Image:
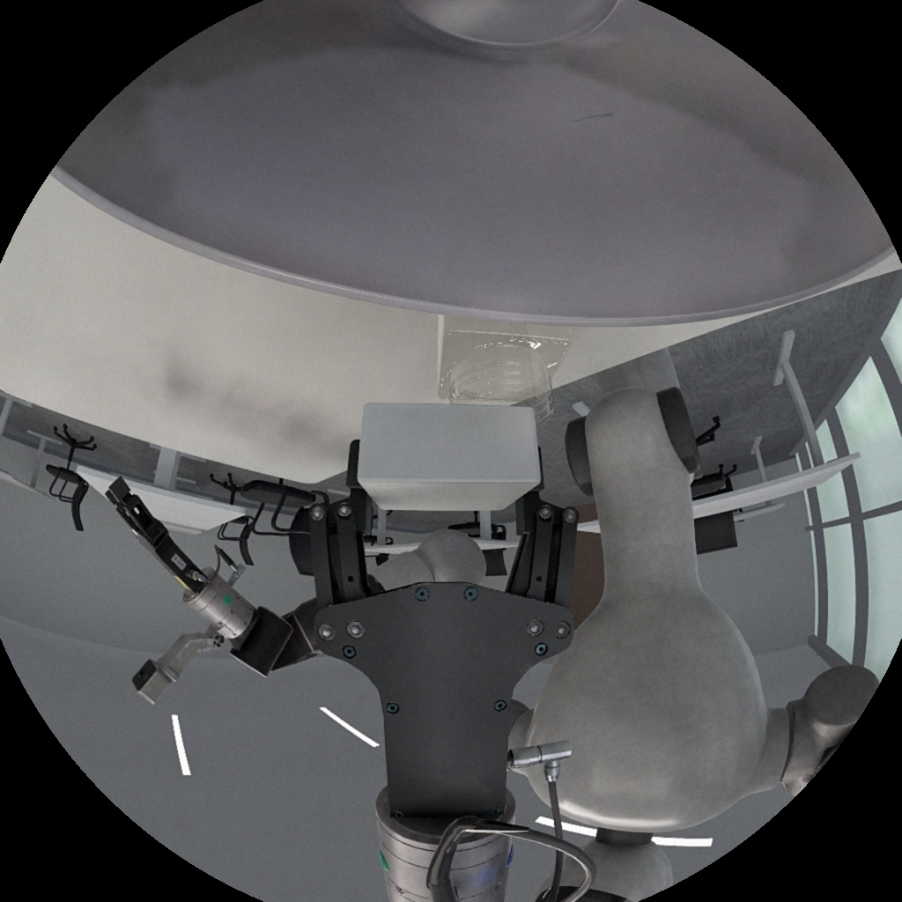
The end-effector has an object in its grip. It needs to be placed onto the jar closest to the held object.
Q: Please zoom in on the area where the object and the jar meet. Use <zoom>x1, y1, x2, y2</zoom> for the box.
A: <zoom>240, 240, 640, 640</zoom>
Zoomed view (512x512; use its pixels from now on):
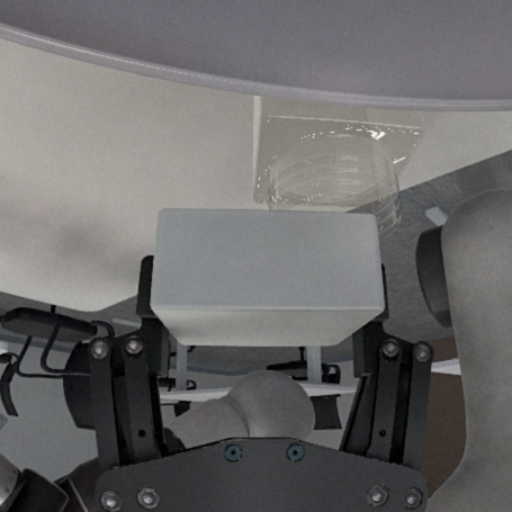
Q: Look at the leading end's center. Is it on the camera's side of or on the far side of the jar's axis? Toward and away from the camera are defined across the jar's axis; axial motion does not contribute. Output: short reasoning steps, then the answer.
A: Leading end at (262, 250), jar at (336, 226)
Gap along the axis ≈ 12.5 mm
Pushed straight on, it lands at (262, 215)
Its miss has a component of 15.1 px towards the camera
Scale that way ≈ 1.34 px/mm
Offset = 15.1 / 1.34 = 11.3 mm
Answer: camera's side
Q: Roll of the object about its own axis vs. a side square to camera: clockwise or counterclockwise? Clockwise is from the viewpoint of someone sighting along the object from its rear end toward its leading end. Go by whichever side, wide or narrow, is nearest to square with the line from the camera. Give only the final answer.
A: clockwise
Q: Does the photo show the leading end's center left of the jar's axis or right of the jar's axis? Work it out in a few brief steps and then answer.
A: Leading end at (262, 250), jar at (336, 226)
Gap along the axis ≈ 12.5 mm
Pushed straight on, it lands at (262, 215)
Its miss has a component of 73.6 px left
Scale that way ≈ 2.98 px/mm
Offset = 73.6 / 2.98 = 24.7 mm
Answer: left
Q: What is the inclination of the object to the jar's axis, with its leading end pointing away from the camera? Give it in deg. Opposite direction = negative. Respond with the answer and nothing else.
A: -2
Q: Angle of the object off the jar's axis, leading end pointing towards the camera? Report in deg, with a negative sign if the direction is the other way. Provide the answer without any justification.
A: 2
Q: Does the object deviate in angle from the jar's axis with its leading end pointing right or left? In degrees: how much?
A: 0°
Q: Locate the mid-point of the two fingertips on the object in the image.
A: (263, 279)
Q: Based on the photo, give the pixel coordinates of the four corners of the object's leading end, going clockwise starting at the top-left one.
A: (156, 208), (378, 213), (333, 279), (182, 276)
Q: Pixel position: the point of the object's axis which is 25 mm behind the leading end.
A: (263, 329)
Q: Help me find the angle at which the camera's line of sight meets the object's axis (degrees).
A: 69°
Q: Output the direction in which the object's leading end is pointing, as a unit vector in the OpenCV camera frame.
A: [-0.01, -0.95, 0.32]
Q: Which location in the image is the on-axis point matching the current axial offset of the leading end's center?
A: (339, 260)
